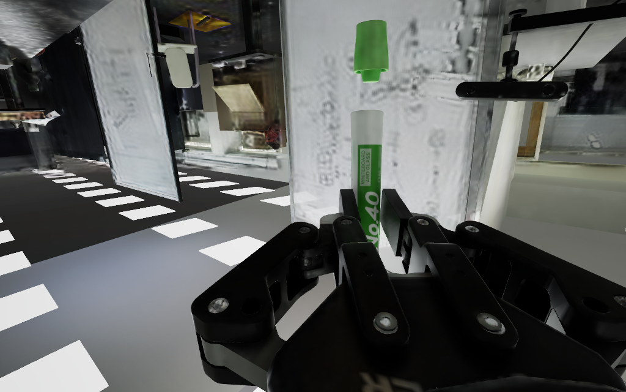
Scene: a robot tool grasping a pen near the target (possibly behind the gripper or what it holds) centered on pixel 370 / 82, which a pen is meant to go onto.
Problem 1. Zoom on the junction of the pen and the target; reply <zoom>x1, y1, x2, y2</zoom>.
<zoom>310, 50, 420, 160</zoom>
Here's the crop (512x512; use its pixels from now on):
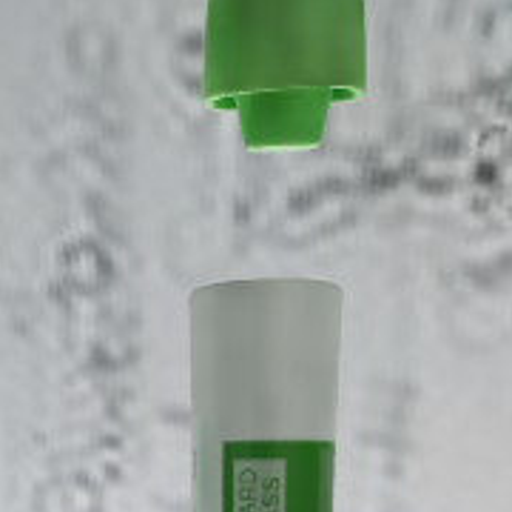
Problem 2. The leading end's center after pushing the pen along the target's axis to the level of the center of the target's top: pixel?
x=266, y=150
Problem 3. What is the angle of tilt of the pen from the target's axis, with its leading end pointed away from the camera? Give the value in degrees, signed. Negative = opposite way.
+9
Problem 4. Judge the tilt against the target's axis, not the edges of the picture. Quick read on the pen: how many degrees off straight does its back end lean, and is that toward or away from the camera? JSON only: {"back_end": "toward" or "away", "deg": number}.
{"back_end": "toward", "deg": 9}
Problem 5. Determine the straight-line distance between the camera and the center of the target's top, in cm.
17.3 cm
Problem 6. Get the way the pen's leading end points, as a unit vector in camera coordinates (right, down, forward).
[-0.01, -0.99, -0.13]
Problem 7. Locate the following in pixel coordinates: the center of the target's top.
x=282, y=149
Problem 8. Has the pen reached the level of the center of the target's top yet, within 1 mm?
no
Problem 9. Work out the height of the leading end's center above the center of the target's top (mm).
15.7 mm
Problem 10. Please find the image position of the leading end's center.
x=265, y=289
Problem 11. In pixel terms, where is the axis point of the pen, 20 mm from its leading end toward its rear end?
x=262, y=457
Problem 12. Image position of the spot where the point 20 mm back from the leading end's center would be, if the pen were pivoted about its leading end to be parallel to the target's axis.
x=263, y=456
